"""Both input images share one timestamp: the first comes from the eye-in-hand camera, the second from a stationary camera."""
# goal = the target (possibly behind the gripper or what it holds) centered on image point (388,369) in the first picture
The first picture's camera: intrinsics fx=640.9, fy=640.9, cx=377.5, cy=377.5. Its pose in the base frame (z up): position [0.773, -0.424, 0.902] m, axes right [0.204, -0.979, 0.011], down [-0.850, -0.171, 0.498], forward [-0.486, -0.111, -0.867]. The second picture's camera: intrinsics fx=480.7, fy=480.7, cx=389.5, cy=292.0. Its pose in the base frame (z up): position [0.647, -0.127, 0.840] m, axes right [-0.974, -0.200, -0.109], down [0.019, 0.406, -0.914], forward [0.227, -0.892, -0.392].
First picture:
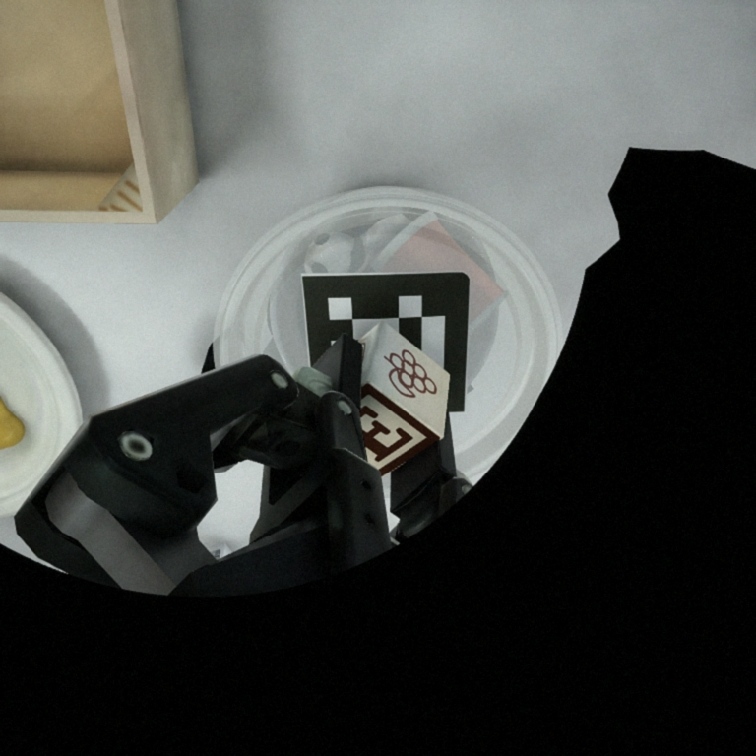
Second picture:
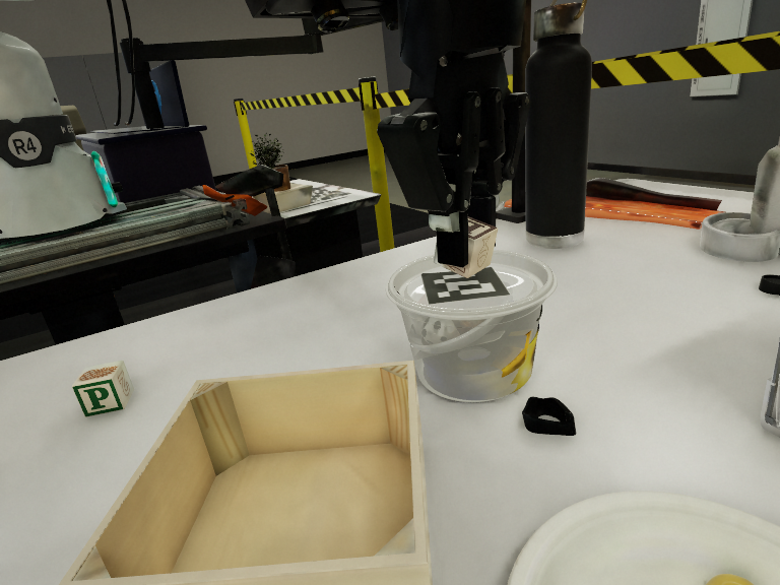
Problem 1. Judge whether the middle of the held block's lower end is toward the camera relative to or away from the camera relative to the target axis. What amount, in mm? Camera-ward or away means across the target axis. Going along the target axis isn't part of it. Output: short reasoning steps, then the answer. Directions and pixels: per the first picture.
The first picture: leading end at (386, 370), target at (388, 369)
The second picture: leading end at (461, 264), target at (468, 274)
Let g be the gap along the axis, d the offset away from the first picture's camera, and s the offset to the right in the first picture
s ≈ -0.7 mm
In the first picture it looks 0.5 mm out along the axis: 0.49 g + 0.87 d = 0.5
In the second picture it looks 7.9 mm out along the axis: 0.93 g + 0.07 d + 0.36 s = 7.9
Solving: g = 9.1 mm, d = -4.6 mm
So: 4.6 mm toward

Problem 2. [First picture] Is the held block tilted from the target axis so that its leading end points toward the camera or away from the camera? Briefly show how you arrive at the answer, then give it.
Leading end at (386, 370)
20 mm back along its center line: (377, 412)
If it were straight, that would be at (388, 403)
The difference has a component of 9.9 px away from the camera
At about 2.8 px/mm, that's 9.9 / 2.8 = 3.5 mm
Its back end leans asin(3.5 / 20) = 10° that way, so its leading end points toward the camera
So: toward

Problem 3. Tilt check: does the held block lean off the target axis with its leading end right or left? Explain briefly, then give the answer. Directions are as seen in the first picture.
Leading end at (386, 370)
20 mm back along its center line: (377, 412)
If it were straight, that would be at (388, 403)
The difference has a component of 11.2 px left
At about 3.31 px/mm, that's 11.2 / 3.31 = 3.4 mm
Its back end leans asin(3.4 / 20) = 10° that way, so its leading end points right
So: right
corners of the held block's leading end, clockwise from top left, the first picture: (324, 368), (382, 318), (450, 373), (390, 416)
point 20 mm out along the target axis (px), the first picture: (390, 399)
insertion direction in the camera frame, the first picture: [-0.01, -0.50, 0.87]
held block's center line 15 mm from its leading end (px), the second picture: (465, 245)
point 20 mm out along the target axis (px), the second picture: (467, 248)
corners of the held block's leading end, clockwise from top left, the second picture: (432, 263), (456, 250), (490, 265), (467, 279)
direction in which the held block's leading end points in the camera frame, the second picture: [-0.08, 0.84, 0.53]
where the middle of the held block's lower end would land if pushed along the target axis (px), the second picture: (462, 276)
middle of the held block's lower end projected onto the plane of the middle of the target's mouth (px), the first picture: (386, 357)
